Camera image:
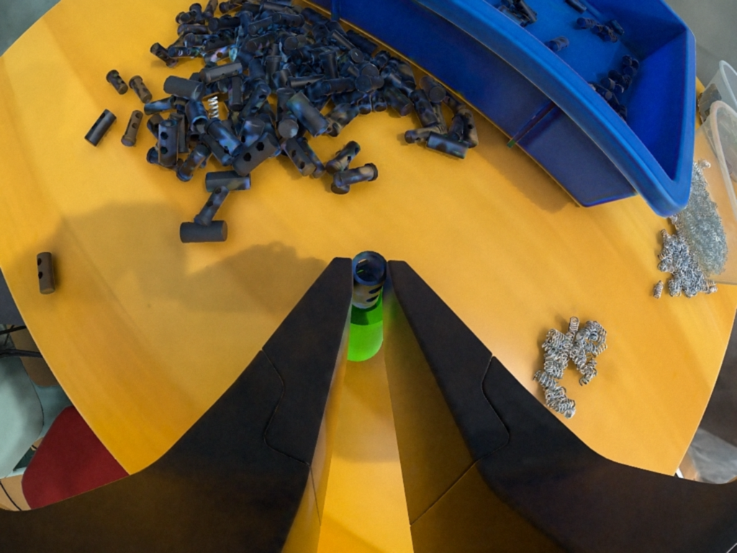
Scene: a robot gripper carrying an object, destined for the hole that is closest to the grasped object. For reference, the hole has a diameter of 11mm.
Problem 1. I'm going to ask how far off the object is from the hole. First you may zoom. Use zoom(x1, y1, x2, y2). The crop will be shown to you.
zoom(280, 210, 420, 350)
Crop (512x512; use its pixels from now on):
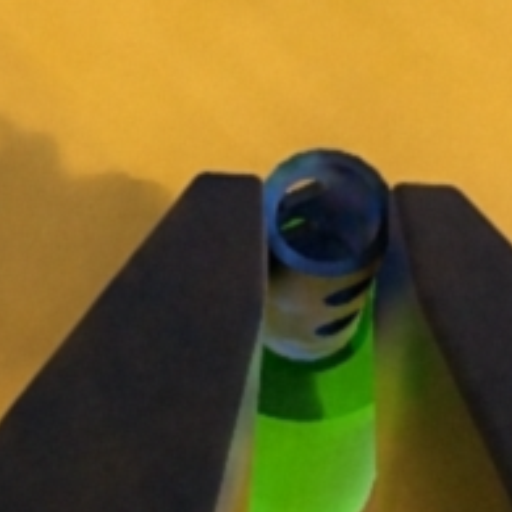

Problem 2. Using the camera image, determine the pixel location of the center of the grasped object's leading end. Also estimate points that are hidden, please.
(303, 306)

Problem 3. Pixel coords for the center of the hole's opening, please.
(301, 308)

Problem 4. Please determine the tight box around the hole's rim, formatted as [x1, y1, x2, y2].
[230, 246, 372, 373]

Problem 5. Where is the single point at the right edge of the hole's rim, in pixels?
(372, 318)

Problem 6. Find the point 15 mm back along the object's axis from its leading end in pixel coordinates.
(322, 230)

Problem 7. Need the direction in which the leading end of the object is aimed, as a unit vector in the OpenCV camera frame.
[-0.09, 0.36, 0.93]

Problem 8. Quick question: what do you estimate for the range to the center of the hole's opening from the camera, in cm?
9.7 cm

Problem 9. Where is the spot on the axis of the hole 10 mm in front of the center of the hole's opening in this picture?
(310, 242)

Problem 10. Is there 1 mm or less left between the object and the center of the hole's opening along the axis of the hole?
No

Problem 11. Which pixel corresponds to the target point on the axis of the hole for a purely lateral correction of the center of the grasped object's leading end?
(304, 284)

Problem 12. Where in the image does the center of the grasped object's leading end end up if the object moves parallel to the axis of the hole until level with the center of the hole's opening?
(299, 329)

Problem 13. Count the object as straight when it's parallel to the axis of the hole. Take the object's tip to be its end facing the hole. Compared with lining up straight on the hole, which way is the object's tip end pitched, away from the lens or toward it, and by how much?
Away from the lens, 9.0°

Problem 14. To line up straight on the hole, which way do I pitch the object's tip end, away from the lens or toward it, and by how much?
Toward the lens, 9.0°

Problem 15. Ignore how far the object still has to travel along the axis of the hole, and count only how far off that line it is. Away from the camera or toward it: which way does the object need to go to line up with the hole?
away
